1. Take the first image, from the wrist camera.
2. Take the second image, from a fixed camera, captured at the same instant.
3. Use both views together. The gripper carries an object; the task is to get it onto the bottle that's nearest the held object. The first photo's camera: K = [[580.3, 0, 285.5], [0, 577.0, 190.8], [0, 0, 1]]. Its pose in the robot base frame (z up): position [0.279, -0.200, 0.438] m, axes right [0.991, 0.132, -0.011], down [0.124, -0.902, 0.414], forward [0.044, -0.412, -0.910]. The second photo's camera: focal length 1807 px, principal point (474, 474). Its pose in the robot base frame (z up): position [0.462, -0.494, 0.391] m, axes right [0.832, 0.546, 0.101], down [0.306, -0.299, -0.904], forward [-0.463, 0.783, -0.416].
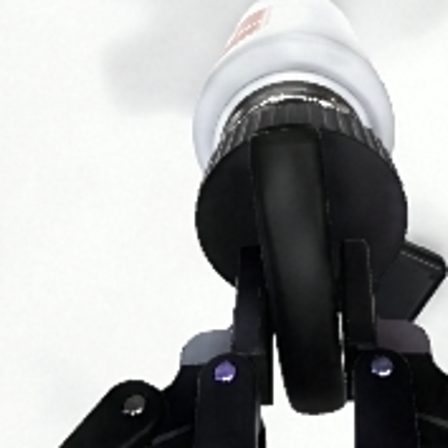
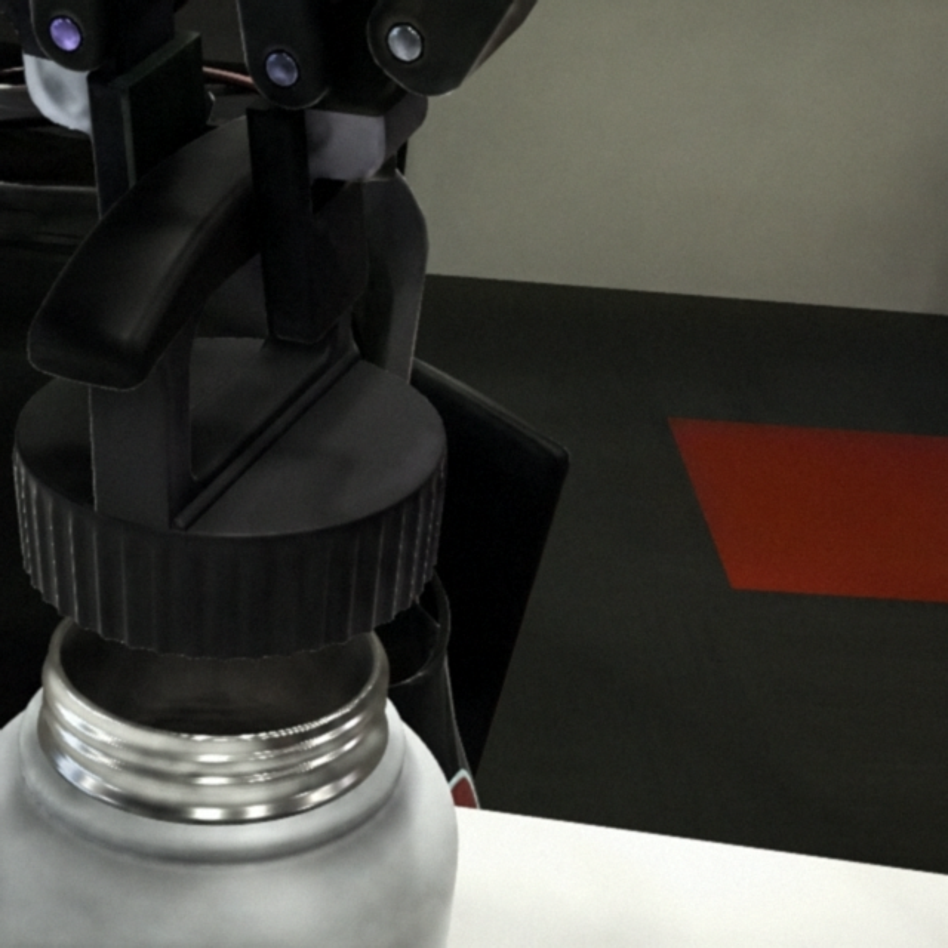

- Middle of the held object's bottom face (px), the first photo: (300, 192)
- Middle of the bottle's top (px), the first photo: (293, 167)
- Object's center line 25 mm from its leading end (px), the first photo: (301, 230)
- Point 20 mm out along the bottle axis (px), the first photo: (293, 188)
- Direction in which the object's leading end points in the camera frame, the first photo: [0.00, -0.48, 0.88]
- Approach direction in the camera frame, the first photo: [0.01, -0.41, 0.91]
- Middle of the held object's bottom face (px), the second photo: (232, 544)
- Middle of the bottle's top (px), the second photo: (218, 647)
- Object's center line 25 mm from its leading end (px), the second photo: (234, 411)
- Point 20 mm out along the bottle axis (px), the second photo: (223, 543)
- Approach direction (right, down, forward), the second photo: [-0.10, 0.90, 0.42]
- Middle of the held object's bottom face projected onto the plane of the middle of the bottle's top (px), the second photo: (227, 654)
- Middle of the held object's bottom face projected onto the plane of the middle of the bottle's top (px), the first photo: (299, 170)
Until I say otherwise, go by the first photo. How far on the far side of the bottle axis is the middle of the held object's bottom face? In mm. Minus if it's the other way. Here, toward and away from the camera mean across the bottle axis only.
+1.2
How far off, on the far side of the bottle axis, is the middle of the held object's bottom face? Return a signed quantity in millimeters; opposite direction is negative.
+1.2
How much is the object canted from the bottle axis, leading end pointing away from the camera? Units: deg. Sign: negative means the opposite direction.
-4
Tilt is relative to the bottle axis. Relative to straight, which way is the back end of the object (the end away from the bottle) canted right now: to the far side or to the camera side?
Far side
